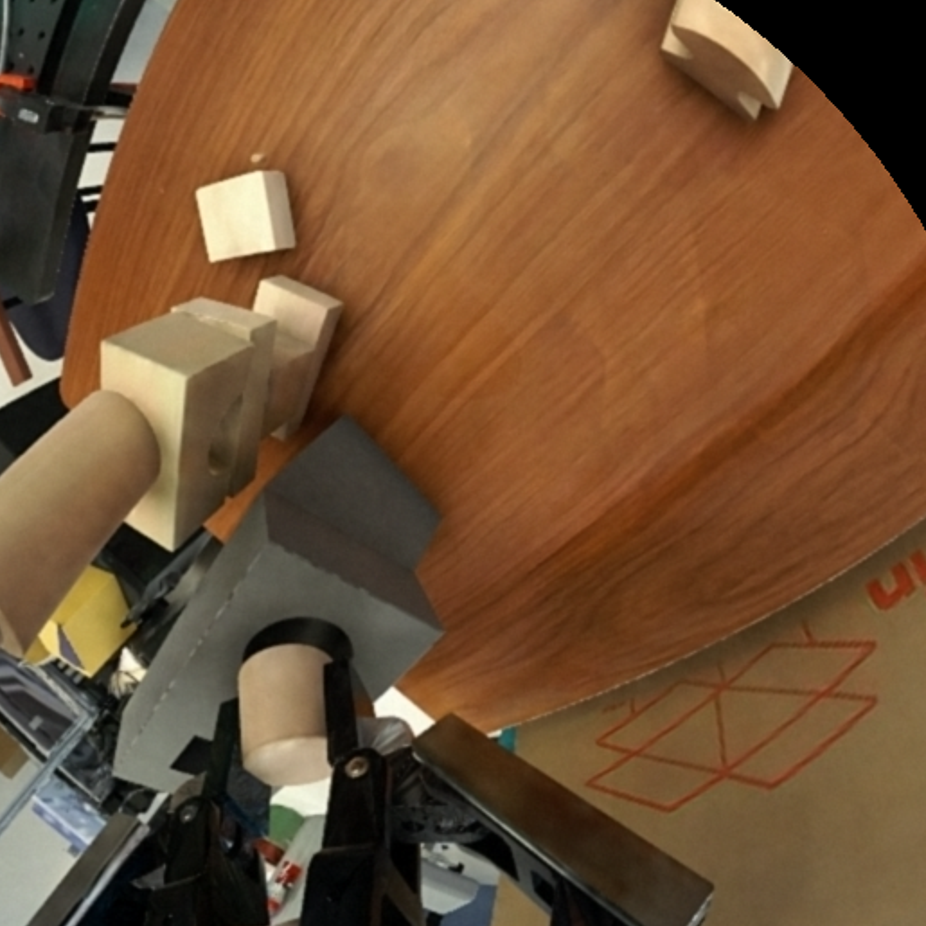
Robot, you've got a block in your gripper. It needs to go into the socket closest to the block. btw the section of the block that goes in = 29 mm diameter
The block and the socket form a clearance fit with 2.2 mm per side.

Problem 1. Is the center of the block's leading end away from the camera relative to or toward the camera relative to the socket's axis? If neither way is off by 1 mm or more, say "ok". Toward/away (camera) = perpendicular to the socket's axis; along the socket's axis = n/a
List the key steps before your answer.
Leading end at (286,674), socket at (298,661)
Gap along the axis ≈ 2.7 mm
Pushed straight in, it lands at (286,668)
Its miss has a component of 5.4 px away from the camera
Scale that way ≈ 2.4 px/mm
Offset = 5.4 / 2.4 = 2.3 mm
So: Away
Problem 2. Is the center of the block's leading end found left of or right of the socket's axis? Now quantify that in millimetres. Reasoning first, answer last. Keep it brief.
Leading end at (286,674), socket at (298,661)
Gap along the axis ≈ 2.7 mm
Pushed straight in, it lands at (286,668)
Its miss has a component of 13.1 px left
Scale that way ≈ 3.36 px/mm
Offset = 13.1 / 3.36 = 3.9 mm
So: 3.9 mm left
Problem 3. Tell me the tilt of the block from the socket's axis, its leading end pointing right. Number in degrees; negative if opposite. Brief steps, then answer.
Leading end at (286,674)
20 mm back along its center line: (294,732)
If it were straight, that would be at (293,727)
The difference has a component of 0.3 px right
At about 3.73 px/mm, that's 0.3 / 3.73 = 0.1 mm
Its back end leans asin(0.1 / 20) = 0° that way
So: 0
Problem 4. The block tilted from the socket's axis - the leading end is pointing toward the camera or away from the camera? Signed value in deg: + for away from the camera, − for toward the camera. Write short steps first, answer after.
Leading end at (286,674)
20 mm back along its center line: (294,732)
If it were straight, that would be at (293,727)
The difference has a component of 6.4 px away from the camera
At about 2.27 px/mm, that's 6.4 / 2.27 = 2.8 mm
Its back end leans asin(2.8 / 20) = 8° that way, so its leading end points toward the camera
So: -8
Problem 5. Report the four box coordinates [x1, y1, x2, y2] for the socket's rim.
[242, 617, 353, 698]
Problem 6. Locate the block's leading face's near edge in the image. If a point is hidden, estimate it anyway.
(282,643)
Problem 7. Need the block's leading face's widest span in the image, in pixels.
97
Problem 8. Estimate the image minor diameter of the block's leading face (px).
58
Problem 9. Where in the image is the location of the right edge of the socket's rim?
(353,653)
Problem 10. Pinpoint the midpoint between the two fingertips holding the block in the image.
(297,703)
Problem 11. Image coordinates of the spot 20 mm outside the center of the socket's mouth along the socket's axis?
(306,712)
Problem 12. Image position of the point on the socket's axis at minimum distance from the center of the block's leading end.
(299,667)
